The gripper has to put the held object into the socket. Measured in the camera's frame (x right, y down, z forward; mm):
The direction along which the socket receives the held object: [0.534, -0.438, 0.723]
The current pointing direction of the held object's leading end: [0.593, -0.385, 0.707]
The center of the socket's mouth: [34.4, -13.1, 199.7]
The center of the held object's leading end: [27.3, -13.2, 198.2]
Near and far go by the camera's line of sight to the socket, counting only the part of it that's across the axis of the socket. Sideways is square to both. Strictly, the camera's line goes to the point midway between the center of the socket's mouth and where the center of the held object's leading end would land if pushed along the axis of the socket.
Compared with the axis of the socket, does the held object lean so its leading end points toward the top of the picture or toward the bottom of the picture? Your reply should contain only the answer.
Down

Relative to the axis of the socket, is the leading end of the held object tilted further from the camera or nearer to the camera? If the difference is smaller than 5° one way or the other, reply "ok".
ok

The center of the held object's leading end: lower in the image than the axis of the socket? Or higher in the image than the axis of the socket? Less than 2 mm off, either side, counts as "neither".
Higher

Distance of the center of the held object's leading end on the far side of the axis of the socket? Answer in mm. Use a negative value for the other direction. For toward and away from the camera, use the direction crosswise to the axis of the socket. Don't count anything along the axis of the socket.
2.5
